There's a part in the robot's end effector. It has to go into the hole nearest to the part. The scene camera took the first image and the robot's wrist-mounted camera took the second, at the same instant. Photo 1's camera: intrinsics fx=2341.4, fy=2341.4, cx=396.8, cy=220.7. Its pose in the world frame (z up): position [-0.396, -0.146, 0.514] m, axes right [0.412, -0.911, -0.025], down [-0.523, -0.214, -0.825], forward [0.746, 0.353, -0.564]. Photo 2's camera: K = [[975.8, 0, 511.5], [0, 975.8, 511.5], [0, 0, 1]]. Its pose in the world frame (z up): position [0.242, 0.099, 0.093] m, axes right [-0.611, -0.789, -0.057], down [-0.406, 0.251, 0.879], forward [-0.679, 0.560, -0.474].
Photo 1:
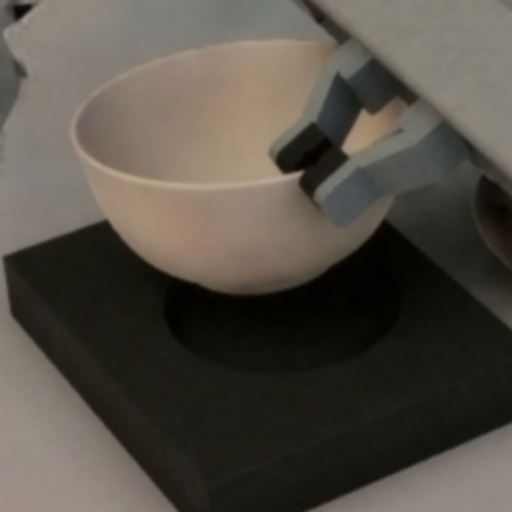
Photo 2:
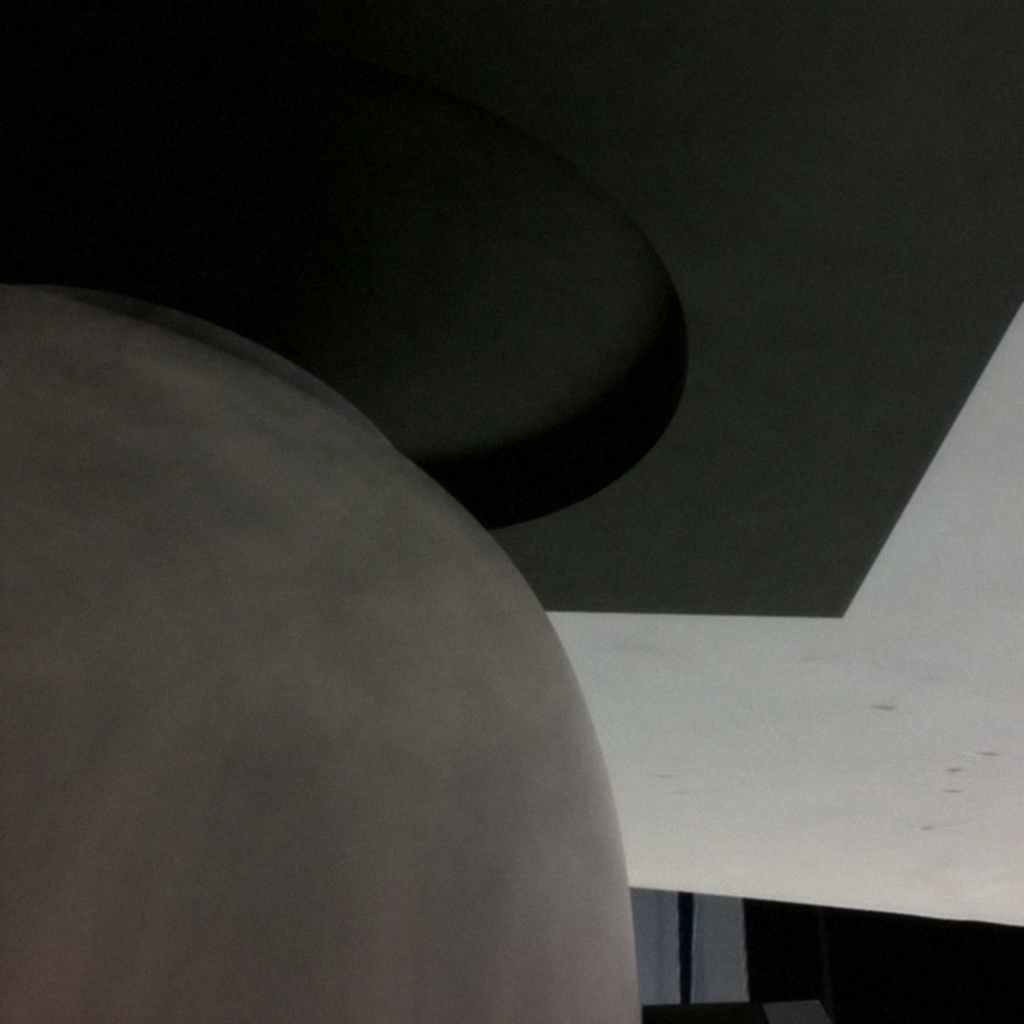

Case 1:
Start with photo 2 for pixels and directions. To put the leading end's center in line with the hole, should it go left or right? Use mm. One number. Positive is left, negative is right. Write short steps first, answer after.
Leading end at (181, 452), hole at (314, 371)
Gap along the axis ≈ 10.6 mm
Pushed straight in, it lands at (201, 373)
Its miss has a component of 109.2 px left
Scale that way ≈ 9.08 px/mm
Offset = 109.2 / 9.08 = 12.0 mm
Final answer: -12.0
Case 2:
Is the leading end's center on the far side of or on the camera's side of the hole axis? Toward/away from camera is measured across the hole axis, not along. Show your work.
Photo 2: leading end at (181, 452), hole at (314, 371)
Photo 1: leading end at (261, 257), hole at (283, 300)
Let g be the gap along the axis, d the offset away from photo 2's camera, and s the offset to the right in photo 2
s ≈ -12.0 mm
In photo 2 it looks 11.7 mm out along the axis: 0.82 g + 0.57 d + 0.04 s = 11.7
In photo 1 it looks -6.6 mm across the axis (right is positive): -1.0 d + 0.06 s = -6.6
Solving: g = 10.8 mm, d = 5.9 mm
Final answer: Far side
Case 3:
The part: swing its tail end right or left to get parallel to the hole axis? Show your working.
Leading end at (181, 452)
30 mm back along its center line: (72, 712)
If it were straight, that would be at (113, 718)
The difference has a component of 43.0 px left
At about 11.15 px/mm, that's 43.0 / 11.15 = 3.9 mm
Its tail end leans asin(3.9 / 30) = 7° that way, so its leading end points right
Final answer: Right
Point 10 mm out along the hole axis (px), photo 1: (281, 277)
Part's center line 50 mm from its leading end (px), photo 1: (245, 129)
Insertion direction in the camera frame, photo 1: [0.02, 0.83, 0.56]
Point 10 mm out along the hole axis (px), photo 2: (300, 446)
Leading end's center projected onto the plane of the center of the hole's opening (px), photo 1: (263, 282)
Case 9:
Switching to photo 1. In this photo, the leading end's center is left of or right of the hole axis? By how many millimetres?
Left, 6.6 mm
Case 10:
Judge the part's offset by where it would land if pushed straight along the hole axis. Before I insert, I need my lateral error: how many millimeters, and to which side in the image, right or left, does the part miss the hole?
6.6 mm, left
